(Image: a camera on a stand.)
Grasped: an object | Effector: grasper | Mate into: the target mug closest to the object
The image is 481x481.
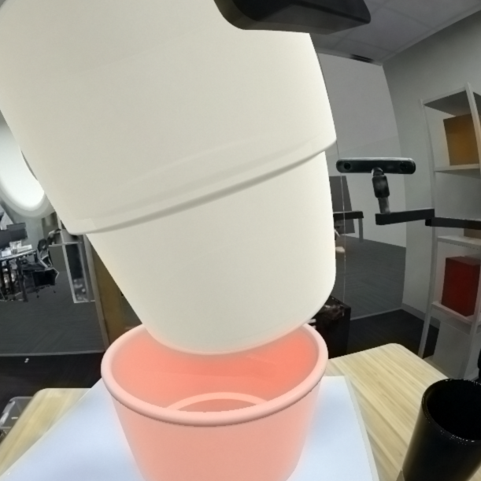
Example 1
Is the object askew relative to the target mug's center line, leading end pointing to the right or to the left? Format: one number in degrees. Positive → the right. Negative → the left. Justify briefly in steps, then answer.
Leading end at (237, 287)
50 mm back along its center line: (158, 76)
If it were straight, that would be at (214, 81)
The difference has a component of 52.1 px to the left
At about 4.63 px/mm, that's 52.1 / 4.63 = 11.3 mm
Its top leans asin(11.3 / 50) = 13° that way, so its leading end points to the right
Answer: 13
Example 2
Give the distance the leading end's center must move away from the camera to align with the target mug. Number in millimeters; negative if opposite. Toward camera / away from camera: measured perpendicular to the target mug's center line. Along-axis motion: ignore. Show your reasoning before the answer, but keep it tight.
Leading end at (237, 287), target mug at (213, 344)
Gap along the axis ≈ 17.3 mm
Pushed straight in, it lands at (240, 351)
Its miss has a component of 8.7 px nearer to the camera
Scale that way ≈ 1.71 px/mm
Offset = 8.7 / 1.71 = 5.1 mm
Answer: 5.1
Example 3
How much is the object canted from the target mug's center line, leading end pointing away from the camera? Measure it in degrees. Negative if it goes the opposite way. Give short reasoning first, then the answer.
If it were straight, the object would be seen about 74° from end-on
It's seen about 59° from end-on
Its top leans 74 - 59 = 15° nearer to the camera, so its leading end points further from the camera
Answer: 15
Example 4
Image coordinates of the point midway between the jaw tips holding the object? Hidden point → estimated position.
(188, 113)
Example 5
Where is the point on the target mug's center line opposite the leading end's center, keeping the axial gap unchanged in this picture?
(208, 284)
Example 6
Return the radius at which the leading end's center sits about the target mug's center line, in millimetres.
8.7
